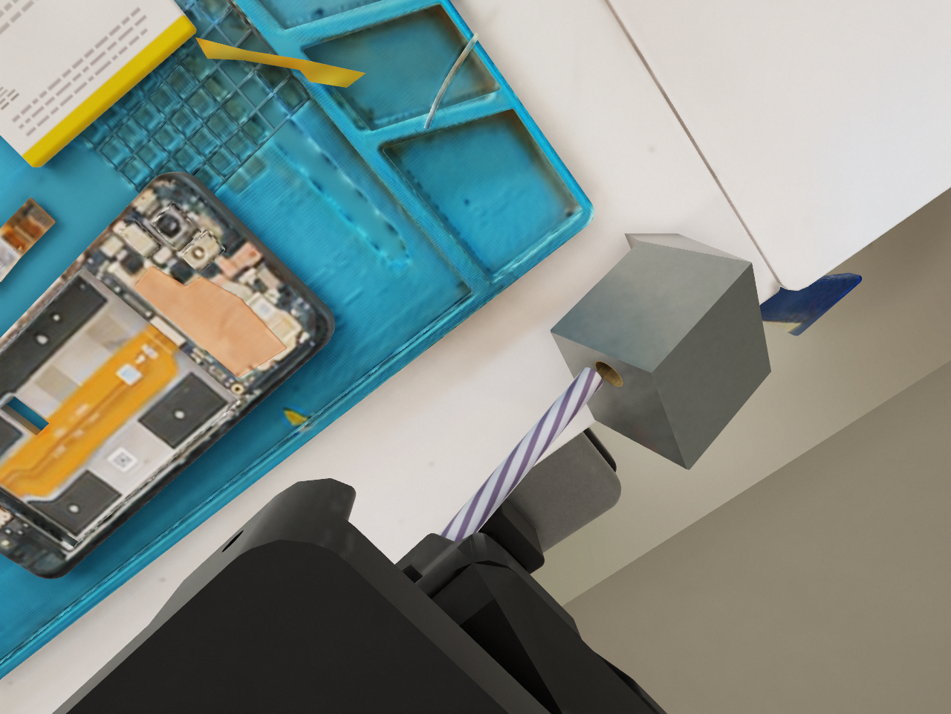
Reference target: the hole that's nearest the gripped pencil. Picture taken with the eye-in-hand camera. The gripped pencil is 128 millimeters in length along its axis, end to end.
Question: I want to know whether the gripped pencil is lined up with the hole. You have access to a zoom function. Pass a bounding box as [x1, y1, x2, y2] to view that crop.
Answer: [510, 330, 630, 450]
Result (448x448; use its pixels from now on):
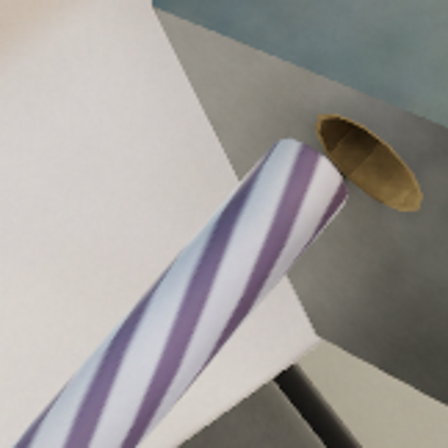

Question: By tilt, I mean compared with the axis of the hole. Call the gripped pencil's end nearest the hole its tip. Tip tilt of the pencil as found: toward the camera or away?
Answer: As found, the tip is tilted 3° away from the camera.

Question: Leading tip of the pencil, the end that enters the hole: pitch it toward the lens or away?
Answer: Toward the lens

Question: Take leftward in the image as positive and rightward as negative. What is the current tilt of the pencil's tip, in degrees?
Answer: 2°

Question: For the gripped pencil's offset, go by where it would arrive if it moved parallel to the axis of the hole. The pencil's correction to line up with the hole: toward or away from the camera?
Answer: Toward

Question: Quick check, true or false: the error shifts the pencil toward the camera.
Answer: False

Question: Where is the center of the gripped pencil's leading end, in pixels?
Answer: (313, 169)

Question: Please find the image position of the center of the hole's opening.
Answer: (368, 162)

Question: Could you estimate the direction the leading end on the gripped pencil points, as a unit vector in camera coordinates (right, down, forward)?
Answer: [0.66, -0.68, 0.31]

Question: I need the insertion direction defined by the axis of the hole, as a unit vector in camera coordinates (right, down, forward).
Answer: [0.70, -0.67, 0.25]

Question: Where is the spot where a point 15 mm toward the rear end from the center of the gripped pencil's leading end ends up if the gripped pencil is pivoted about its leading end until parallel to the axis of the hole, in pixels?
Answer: (193, 296)

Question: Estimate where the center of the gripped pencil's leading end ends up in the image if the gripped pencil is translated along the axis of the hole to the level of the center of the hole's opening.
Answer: (330, 150)

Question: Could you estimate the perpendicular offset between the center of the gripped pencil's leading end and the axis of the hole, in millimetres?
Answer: 4
